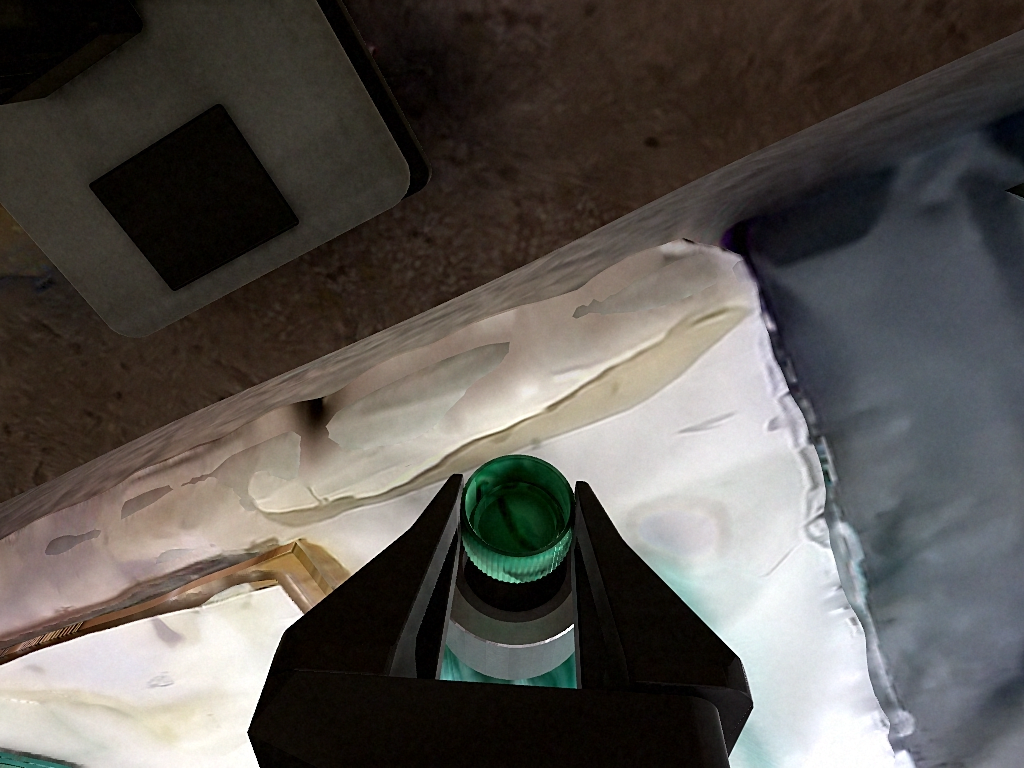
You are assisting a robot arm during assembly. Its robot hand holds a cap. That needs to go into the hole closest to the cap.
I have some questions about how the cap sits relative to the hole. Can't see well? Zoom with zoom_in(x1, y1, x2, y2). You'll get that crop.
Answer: zoom_in(400, 450, 620, 670)
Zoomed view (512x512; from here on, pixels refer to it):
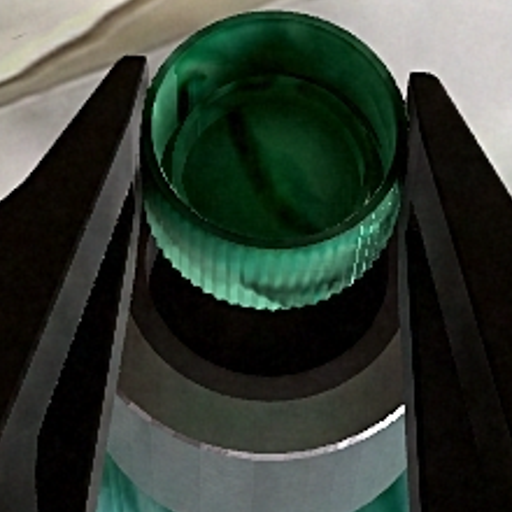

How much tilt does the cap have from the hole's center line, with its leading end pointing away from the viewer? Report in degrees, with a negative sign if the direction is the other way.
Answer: 5

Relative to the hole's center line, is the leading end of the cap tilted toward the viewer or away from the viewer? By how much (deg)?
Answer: Away, 5°

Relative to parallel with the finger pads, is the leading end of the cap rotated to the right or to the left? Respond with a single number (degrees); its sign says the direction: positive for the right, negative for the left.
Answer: 0

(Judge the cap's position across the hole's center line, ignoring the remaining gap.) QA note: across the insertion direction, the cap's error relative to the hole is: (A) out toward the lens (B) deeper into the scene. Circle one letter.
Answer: A
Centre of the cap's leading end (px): (271, 189)
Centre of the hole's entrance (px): (267, 258)
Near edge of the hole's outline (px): (259, 376)
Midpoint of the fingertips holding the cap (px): (276, 100)
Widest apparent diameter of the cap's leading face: 256 px
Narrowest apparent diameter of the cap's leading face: 235 px
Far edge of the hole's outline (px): (274, 152)
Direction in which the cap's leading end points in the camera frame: [-0.02, 0.62, 0.78]
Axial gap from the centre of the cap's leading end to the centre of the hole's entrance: 22.9 mm
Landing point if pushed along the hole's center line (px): (265, 277)
